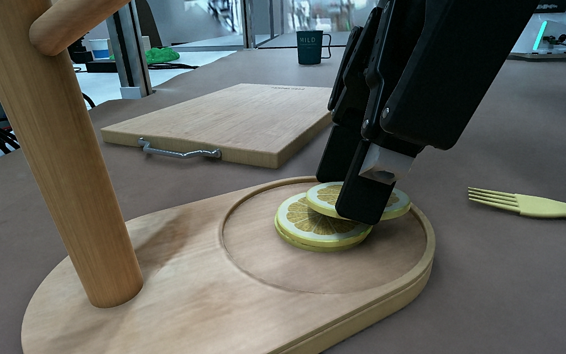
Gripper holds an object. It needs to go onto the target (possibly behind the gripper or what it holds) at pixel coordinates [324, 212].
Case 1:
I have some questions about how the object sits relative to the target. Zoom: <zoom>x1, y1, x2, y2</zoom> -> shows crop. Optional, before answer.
<zoom>250, 90, 510, 350</zoom>
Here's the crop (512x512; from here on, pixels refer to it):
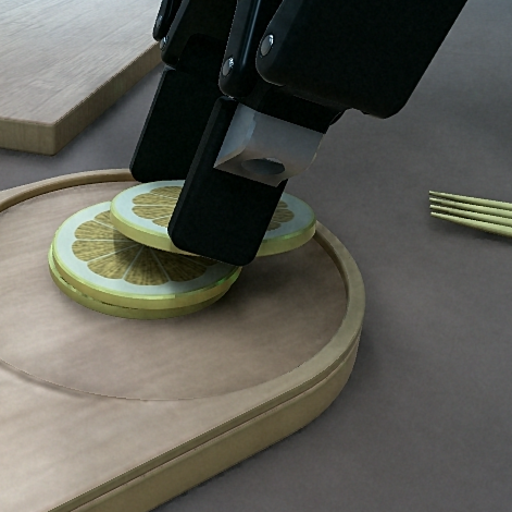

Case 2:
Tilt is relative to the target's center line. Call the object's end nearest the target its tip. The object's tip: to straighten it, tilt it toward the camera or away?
Away, by 10°.

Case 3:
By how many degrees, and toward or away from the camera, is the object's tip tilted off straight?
10 degrees, toward the camera.

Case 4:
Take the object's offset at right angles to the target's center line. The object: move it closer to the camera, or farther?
Farther

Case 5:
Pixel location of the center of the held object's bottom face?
(209, 219)

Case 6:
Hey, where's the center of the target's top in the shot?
(146, 240)

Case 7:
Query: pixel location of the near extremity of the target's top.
(139, 297)

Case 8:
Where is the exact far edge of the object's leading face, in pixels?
(207, 191)

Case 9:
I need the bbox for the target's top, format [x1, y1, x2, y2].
[51, 197, 243, 297]

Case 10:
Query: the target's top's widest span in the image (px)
193

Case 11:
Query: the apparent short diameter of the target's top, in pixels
99

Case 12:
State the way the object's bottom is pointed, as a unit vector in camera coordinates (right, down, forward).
[0.01, 0.97, 0.26]

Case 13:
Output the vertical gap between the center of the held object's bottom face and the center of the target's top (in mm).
10.0

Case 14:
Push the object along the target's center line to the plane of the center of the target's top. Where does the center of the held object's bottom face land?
(207, 249)
